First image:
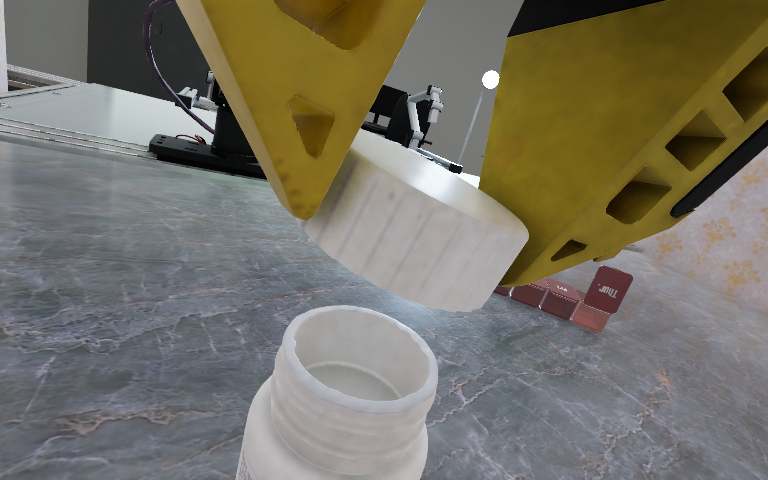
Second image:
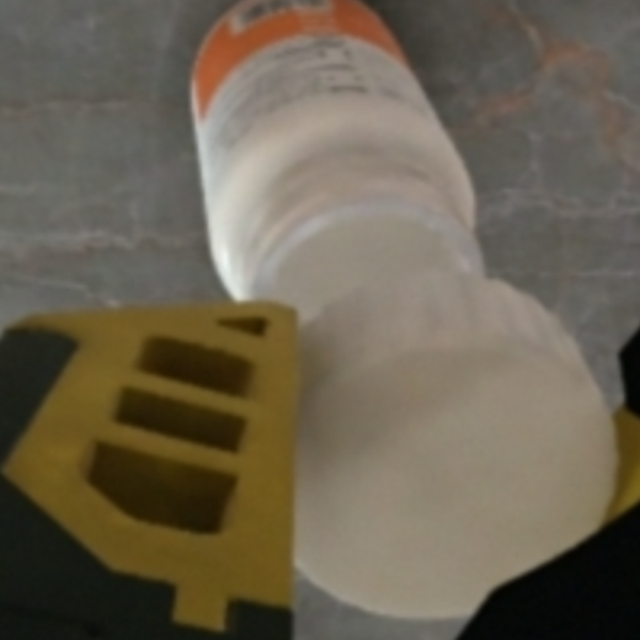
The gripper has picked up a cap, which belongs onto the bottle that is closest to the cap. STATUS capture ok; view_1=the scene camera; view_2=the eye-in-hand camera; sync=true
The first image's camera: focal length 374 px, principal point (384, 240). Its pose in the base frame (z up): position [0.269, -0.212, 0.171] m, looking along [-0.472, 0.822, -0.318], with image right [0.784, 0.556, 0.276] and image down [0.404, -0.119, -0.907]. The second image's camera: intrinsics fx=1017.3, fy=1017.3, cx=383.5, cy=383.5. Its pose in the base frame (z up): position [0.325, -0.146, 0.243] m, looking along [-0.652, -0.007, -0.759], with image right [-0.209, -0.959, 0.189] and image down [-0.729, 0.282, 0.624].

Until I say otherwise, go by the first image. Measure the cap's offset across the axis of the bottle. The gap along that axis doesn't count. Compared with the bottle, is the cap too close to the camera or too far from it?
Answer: Too close

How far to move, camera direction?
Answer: 2.5 mm away from the camera.

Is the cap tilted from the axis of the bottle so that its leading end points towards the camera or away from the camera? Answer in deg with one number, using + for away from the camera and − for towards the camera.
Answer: 1

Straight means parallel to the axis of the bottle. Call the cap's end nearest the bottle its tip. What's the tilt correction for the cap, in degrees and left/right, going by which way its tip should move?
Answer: 11° right

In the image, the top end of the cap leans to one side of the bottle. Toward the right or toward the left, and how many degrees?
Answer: Toward the right, 11°
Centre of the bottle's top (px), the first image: (363, 347)
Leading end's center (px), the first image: (392, 240)
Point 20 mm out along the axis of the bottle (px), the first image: (388, 269)
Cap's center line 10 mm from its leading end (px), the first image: (417, 196)
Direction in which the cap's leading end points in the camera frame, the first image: [-0.45, 0.83, 0.34]
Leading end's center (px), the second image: (427, 420)
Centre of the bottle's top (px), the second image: (370, 307)
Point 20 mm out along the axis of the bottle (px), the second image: (397, 393)
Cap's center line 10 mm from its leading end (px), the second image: (438, 464)
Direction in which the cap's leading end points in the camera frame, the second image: [-0.08, -0.50, 0.86]
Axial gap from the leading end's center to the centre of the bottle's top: 27.1 mm
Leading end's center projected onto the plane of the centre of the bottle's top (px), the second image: (387, 300)
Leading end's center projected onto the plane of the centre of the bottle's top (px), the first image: (357, 352)

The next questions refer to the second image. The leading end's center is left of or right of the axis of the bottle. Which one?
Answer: Right

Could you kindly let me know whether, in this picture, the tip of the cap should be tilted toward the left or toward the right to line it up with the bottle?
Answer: The tip should be tilted toward the left.
